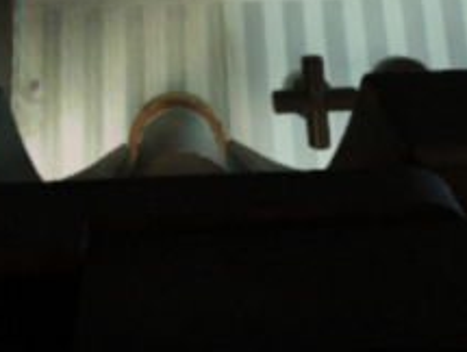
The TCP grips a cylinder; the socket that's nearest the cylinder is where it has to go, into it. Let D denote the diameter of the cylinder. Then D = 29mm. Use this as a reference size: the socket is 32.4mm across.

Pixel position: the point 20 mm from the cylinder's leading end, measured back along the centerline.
(177, 159)
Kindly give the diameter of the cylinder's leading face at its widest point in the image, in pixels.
83 px
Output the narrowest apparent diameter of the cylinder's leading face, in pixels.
74 px
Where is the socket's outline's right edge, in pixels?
(218, 151)
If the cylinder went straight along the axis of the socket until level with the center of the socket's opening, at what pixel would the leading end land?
(177, 145)
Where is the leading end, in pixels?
(177, 149)
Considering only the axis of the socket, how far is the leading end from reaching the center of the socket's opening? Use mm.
Can't tell exactly at this size: about 2 to 25 mm. A closer look would help.
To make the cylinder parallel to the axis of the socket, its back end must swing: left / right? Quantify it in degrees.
left, 1°
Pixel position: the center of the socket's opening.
(177, 152)
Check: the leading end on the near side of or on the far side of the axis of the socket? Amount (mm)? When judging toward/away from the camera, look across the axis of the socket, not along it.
near side, 2.5 mm
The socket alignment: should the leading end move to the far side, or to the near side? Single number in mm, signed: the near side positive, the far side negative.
-2.5
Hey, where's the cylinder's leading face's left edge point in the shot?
(140, 149)
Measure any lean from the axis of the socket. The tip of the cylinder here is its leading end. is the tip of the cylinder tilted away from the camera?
yes
